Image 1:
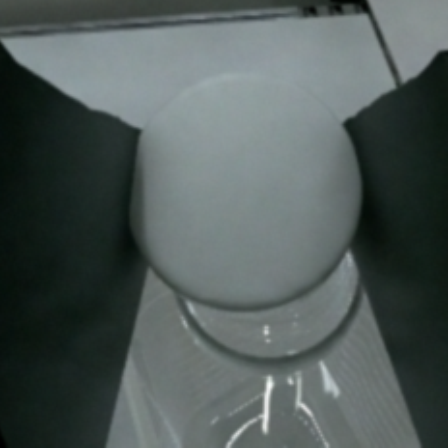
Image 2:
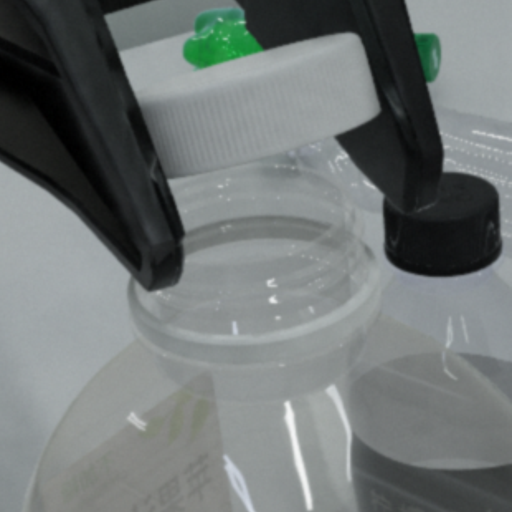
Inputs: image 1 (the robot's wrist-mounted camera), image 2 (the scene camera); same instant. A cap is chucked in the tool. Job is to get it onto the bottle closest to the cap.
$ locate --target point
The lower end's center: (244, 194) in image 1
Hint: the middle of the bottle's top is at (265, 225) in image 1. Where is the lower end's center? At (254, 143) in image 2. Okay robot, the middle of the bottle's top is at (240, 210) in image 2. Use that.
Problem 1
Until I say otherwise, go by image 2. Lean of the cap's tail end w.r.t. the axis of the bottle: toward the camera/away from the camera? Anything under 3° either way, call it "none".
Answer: Away

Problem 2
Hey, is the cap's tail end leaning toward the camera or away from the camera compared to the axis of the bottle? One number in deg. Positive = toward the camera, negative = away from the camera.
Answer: -17

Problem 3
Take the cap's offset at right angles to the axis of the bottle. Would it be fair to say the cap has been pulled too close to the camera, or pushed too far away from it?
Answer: pushed

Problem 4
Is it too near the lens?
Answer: No

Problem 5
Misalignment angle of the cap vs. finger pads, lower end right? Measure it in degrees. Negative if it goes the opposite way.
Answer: 0
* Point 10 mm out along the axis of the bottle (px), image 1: (263, 195)
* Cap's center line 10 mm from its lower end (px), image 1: (243, 178)
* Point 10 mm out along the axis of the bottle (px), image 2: (233, 153)
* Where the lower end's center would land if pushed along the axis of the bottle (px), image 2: (261, 204)
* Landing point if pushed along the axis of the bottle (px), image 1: (247, 226)
